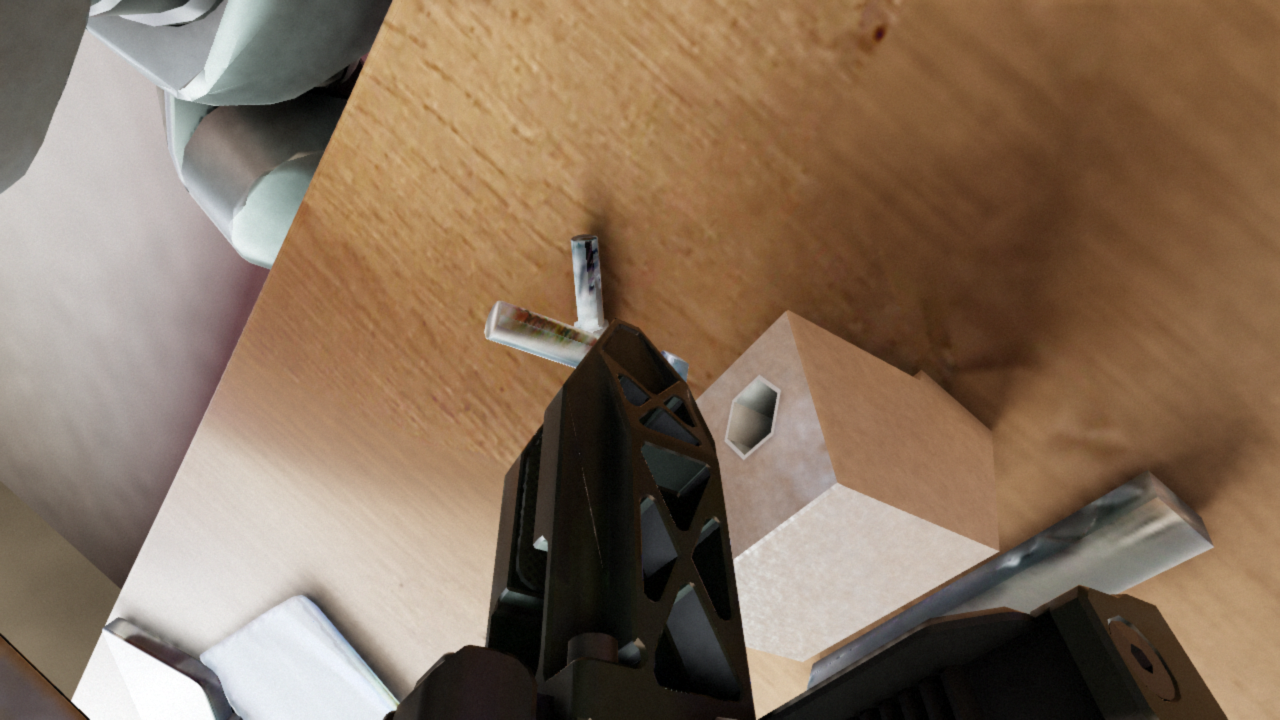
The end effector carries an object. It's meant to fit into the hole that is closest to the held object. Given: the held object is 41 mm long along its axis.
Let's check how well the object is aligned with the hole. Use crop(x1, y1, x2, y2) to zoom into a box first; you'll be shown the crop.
crop(490, 210, 840, 560)
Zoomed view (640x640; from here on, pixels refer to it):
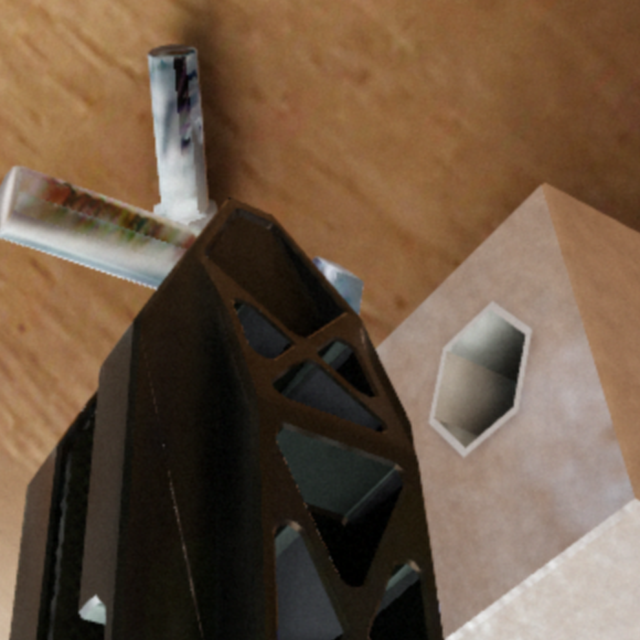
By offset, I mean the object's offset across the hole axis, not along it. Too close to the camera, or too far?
Too far.
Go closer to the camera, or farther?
Closer.
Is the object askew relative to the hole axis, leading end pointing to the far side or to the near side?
far side
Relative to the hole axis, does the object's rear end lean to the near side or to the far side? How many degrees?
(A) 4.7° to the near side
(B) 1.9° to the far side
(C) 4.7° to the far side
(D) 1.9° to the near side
A
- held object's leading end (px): (336, 313)
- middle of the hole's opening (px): (478, 377)
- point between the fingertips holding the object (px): (228, 256)
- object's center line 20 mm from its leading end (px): (185, 261)
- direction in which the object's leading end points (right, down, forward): [0.83, 0.29, 0.48]
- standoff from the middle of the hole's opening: 19.8 mm
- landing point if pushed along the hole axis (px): (470, 373)
